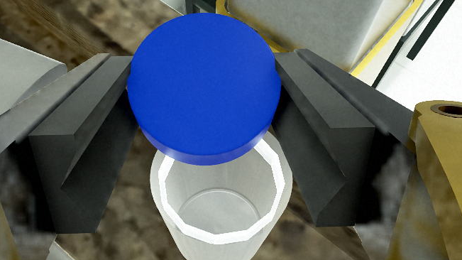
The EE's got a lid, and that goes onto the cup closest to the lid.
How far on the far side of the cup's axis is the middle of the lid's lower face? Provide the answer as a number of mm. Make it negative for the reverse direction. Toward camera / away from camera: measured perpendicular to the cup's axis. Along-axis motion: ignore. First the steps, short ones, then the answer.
Bottom at [204, 96], cup at [221, 177]
Gap along the axis ≈ 6.5 mm
Pushed straight on, it lands at [205, 108]
Its miss has a component of 68.9 px away from the camera
Scale that way ≈ 2.71 px/mm
Offset = 68.9 / 2.71 = 25.4 mm
Final answer: +25.4
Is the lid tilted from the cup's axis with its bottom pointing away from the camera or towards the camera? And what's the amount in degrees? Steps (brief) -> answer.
If it were straight, the lid would be seen about 37° from end-on
It's seen about 26° from end-on
Its rear end leans 37 - 26 = 11° towards the camera, so its bottom points away from the camera
Final answer: 11° away
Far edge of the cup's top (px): [221, 123]
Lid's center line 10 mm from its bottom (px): [204, 81]
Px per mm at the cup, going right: 3.2
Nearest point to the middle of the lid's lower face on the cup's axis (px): [221, 168]
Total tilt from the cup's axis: 10°
